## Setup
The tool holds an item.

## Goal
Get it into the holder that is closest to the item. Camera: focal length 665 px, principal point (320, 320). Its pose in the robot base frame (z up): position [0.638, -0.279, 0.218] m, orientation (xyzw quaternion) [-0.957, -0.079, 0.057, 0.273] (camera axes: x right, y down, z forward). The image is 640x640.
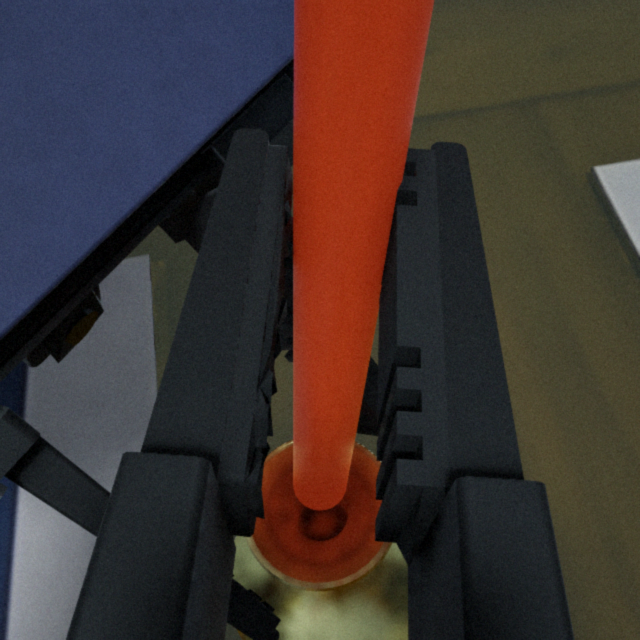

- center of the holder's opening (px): (319, 506)
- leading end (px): (319, 485)
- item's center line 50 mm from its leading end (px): (329, 375)
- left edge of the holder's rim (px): (251, 522)
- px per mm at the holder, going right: 4.5
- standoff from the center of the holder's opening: 5 mm
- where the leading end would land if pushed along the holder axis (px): (321, 492)
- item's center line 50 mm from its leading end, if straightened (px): (298, 382)
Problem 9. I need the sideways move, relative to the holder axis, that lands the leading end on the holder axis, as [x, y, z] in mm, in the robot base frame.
[0.2, -3.2, 0.0]
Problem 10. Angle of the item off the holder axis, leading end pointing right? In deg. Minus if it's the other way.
-6
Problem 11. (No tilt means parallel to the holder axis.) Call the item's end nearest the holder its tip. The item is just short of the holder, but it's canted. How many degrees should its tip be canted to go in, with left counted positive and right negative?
-6°
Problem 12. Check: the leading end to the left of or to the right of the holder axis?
right
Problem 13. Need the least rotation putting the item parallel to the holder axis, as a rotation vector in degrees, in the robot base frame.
[2, -5, 0]
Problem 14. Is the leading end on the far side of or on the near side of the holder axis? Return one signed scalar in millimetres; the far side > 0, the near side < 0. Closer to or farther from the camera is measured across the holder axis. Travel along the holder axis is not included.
3
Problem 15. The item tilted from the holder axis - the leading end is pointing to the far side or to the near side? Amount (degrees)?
0°
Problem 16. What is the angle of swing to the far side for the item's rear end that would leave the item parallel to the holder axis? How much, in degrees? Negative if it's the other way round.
0
